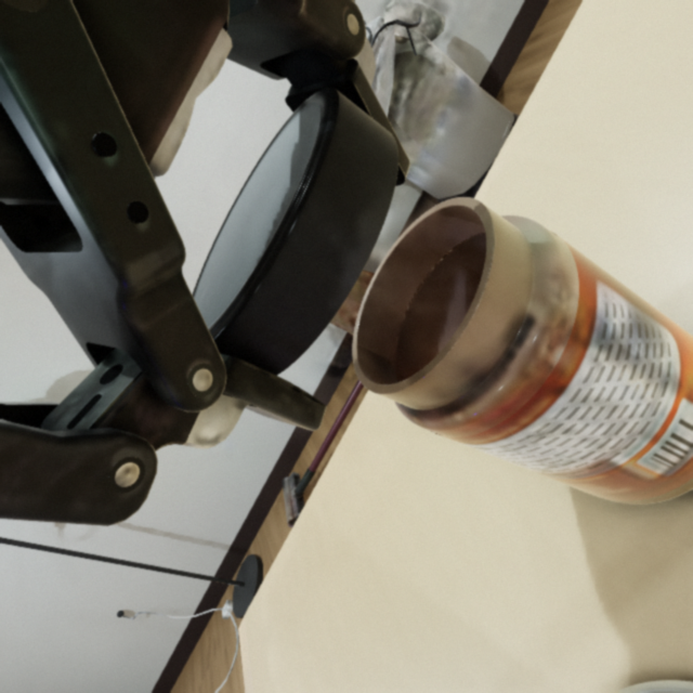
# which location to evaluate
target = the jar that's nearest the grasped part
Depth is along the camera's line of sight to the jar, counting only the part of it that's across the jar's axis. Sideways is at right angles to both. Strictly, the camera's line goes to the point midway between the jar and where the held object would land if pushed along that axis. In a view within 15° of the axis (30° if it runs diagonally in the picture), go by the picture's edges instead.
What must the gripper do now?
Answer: Tilt the grasped part's rear end 3° down in the image and 3° farther from the camera, pivoting on its leading end. Move the grasped part 4.6 mm up in the image and 5.0 mm farther from the camera. Then slide it straight on.
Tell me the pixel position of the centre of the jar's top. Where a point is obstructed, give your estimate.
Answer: (411, 293)
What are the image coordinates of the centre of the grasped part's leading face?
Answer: (305, 255)
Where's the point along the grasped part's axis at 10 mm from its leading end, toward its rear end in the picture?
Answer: (273, 236)
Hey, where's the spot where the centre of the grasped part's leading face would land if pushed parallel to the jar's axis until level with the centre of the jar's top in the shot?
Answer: (411, 310)
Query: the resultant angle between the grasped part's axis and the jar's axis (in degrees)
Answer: 4
